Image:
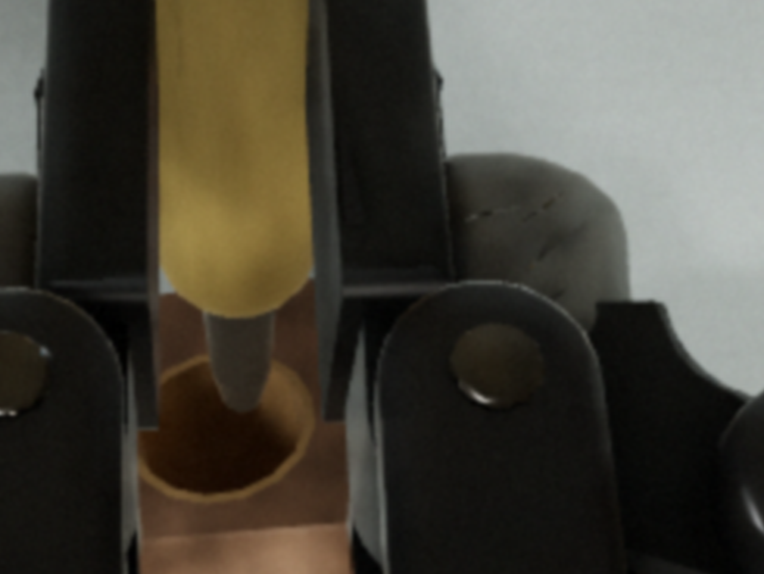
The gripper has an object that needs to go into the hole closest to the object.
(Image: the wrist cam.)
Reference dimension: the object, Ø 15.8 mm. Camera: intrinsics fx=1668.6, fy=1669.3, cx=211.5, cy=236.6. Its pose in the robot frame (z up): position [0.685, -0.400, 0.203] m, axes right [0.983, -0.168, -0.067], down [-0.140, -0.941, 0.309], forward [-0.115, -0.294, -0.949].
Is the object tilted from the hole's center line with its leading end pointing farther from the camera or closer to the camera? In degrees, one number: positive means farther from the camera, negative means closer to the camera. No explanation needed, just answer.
2
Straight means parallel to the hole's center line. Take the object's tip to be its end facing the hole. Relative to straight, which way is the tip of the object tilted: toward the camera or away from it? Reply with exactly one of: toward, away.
away
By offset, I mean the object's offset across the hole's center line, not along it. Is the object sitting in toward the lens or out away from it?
in
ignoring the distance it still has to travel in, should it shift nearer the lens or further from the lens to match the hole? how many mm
further from the lens, 2.3 mm
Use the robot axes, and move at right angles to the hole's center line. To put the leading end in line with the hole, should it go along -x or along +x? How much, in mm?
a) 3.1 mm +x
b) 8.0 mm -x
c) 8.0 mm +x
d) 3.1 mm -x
d
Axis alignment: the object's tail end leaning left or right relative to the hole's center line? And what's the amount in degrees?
8° right
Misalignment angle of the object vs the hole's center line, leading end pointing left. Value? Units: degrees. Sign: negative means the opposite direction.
8
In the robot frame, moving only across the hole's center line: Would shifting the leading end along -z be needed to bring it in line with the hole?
yes
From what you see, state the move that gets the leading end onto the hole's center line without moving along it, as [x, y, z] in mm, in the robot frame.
[-3.1, 0.8, -1.6]
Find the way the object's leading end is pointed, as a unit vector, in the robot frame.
[-0.15, -0.88, -0.46]
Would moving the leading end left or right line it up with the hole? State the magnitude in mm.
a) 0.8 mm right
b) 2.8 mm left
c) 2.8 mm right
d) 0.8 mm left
b
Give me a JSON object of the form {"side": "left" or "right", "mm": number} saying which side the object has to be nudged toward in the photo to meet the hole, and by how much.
{"side": "left", "mm": 2.8}
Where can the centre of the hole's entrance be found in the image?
(219, 424)
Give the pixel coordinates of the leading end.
(242, 399)
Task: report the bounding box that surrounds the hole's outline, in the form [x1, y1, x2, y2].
[136, 357, 305, 495]
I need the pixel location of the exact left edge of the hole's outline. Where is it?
(136, 446)
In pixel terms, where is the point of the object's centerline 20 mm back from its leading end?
(237, 254)
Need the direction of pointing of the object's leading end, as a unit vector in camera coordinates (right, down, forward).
[0.03, 0.70, 0.71]
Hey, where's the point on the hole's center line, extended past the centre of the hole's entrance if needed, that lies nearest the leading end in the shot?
(210, 389)
